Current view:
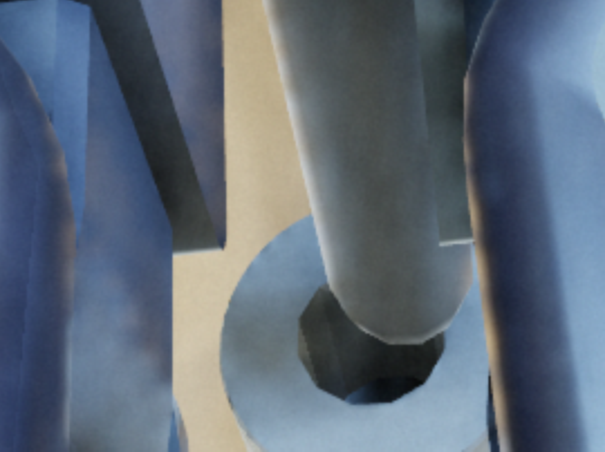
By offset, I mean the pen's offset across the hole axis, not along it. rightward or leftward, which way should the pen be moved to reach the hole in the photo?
leftward
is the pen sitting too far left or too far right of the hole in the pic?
too far right
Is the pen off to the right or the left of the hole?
It's off to the right.
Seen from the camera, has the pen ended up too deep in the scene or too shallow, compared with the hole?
Too shallow
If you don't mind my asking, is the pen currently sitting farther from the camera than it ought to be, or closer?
closer
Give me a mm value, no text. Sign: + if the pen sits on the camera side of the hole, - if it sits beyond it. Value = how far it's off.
0.8
